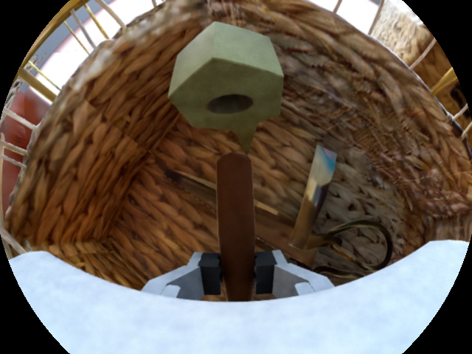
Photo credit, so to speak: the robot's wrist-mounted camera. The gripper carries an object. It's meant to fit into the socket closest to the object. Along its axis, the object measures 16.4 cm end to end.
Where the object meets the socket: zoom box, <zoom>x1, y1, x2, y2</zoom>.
<zoom>80, 40, 350, 310</zoom>
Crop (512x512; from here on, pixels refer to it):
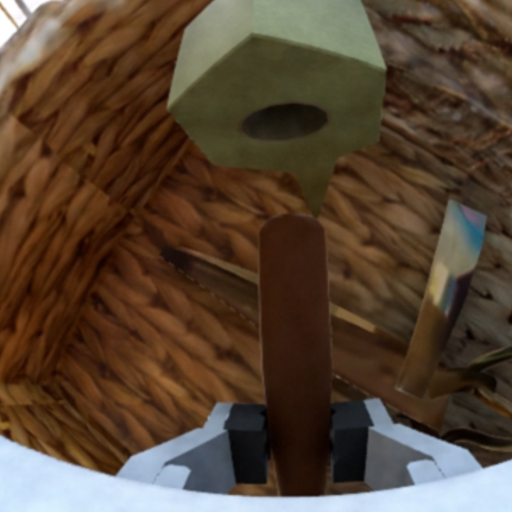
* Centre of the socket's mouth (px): x=283, y=123
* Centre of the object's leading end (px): x=290, y=215
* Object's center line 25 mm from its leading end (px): x=294, y=317
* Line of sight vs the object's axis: 84°
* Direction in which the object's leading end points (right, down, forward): [-0.03, -1.00, -0.04]
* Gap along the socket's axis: 24.7 mm
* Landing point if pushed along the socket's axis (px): x=285, y=132
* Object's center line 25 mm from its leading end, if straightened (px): x=297, y=320
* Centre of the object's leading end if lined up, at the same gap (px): x=288, y=209
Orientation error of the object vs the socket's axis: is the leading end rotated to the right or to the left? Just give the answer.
Right
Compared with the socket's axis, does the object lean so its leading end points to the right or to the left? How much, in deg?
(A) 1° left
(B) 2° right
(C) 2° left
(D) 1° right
B
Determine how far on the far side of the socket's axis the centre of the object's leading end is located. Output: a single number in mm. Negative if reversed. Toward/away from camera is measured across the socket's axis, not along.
4.3
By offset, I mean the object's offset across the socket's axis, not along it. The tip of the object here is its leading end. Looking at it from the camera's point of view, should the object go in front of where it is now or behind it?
front
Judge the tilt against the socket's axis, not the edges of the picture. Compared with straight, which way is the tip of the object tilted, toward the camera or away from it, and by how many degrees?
Toward the camera, 15°
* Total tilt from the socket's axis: 15°
